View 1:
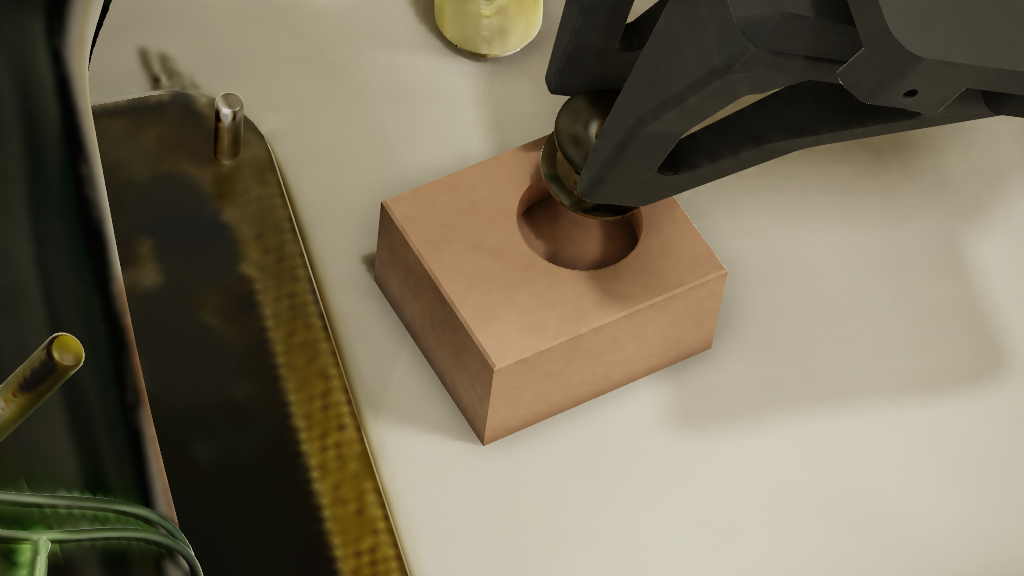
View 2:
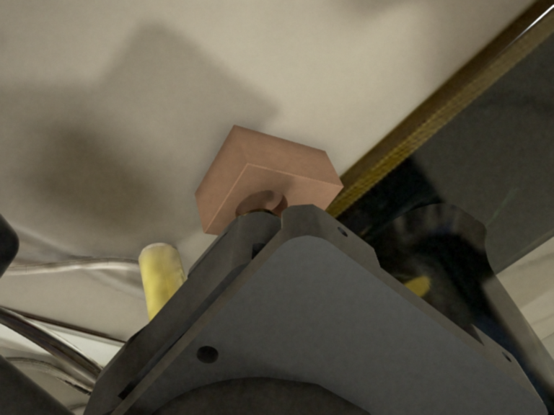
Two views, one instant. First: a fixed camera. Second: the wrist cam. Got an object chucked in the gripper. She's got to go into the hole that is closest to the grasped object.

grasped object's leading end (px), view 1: (596, 170)
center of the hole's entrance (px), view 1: (579, 219)
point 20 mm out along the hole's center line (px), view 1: (591, 149)
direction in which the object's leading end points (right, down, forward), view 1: [-0.22, 0.49, 0.84]
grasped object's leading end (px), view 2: (256, 228)
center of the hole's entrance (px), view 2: (261, 209)
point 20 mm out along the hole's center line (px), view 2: (274, 246)
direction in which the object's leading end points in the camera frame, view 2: [-0.28, -0.59, 0.76]
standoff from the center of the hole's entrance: 9 mm
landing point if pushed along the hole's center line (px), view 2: (251, 212)
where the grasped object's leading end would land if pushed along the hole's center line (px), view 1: (591, 201)
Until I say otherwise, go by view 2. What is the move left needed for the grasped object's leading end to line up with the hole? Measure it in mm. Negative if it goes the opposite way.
-4
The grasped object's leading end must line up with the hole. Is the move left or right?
right
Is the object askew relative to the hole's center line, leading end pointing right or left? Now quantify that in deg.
left, 3°
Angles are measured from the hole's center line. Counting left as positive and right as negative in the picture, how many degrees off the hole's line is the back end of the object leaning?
-3°
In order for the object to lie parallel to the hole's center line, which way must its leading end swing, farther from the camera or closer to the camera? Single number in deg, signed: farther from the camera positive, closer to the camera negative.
-10
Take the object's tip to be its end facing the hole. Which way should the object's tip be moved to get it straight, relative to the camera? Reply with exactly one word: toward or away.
toward
